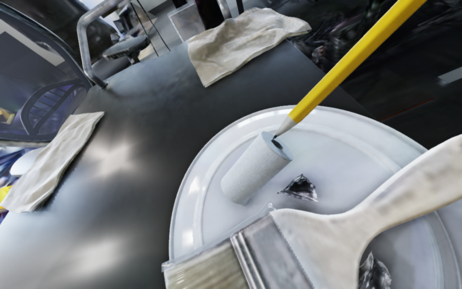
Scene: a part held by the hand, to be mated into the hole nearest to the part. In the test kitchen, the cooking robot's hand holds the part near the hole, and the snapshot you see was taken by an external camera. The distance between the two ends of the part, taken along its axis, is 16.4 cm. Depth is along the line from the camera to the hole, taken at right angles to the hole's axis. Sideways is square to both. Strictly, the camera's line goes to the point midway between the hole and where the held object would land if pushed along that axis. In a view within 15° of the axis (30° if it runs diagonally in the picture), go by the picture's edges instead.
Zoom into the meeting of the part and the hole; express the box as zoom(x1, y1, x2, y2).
zoom(230, 80, 330, 180)
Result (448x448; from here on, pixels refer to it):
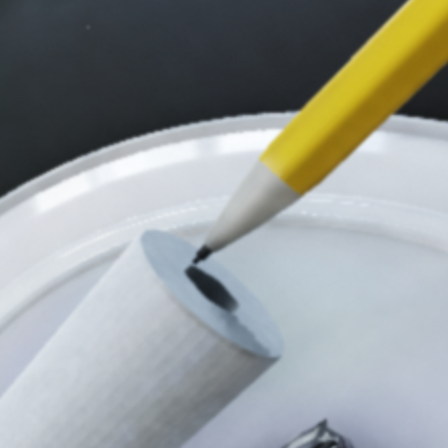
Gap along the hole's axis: 1 mm
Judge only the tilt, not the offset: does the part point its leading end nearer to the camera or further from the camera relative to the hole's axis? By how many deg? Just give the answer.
Nearer, 5°
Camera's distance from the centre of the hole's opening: 8.1 cm
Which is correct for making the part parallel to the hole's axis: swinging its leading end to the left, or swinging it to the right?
Right
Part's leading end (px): (193, 263)
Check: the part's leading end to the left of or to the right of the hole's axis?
Left
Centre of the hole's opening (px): (212, 289)
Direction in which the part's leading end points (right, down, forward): [-0.59, 0.69, 0.41]
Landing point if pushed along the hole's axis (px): (189, 268)
